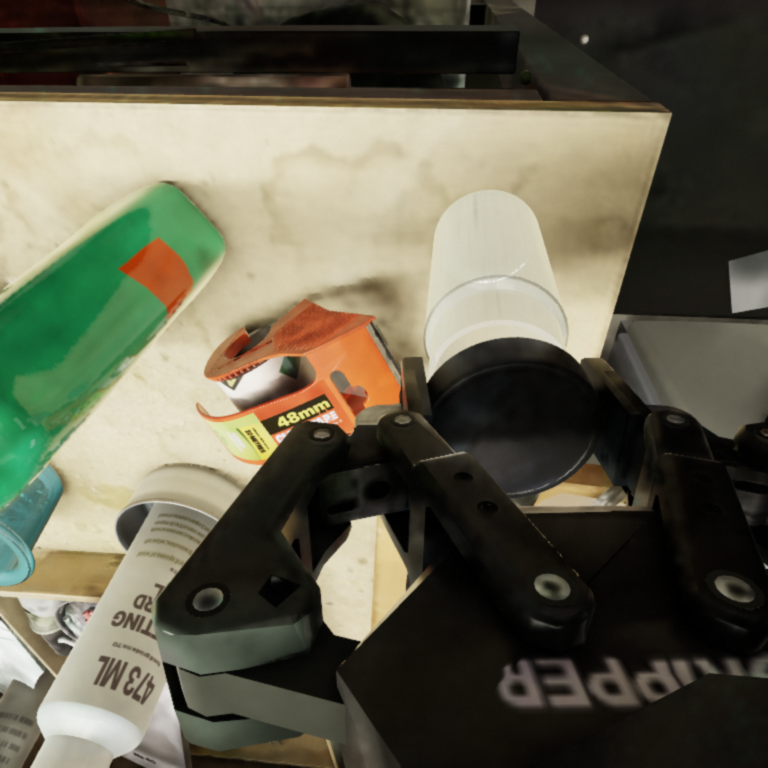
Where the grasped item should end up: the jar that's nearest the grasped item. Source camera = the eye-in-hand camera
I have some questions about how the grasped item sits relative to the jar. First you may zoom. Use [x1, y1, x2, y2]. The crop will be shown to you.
[370, 290, 630, 550]
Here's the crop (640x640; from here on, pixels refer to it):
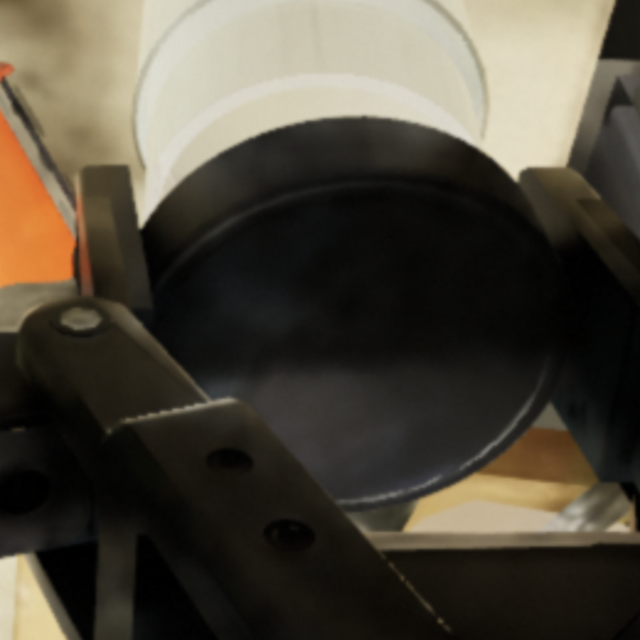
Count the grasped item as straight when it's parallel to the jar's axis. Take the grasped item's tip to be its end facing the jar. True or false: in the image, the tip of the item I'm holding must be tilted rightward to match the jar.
True
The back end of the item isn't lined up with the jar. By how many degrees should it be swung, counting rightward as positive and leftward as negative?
-6°
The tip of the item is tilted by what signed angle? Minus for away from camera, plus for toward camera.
-2°
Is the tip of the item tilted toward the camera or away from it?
away
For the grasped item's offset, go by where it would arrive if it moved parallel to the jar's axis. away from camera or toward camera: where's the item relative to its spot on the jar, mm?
away from camera, 9 mm
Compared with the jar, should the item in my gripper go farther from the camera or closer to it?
It should go closer to the camera.
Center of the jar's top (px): [315, 221]
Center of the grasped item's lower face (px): [329, 297]
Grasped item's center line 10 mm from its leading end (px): [344, 350]
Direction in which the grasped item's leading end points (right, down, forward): [0.01, -0.57, 0.82]
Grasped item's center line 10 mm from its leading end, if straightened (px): [335, 353]
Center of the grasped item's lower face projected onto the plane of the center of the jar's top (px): [328, 280]
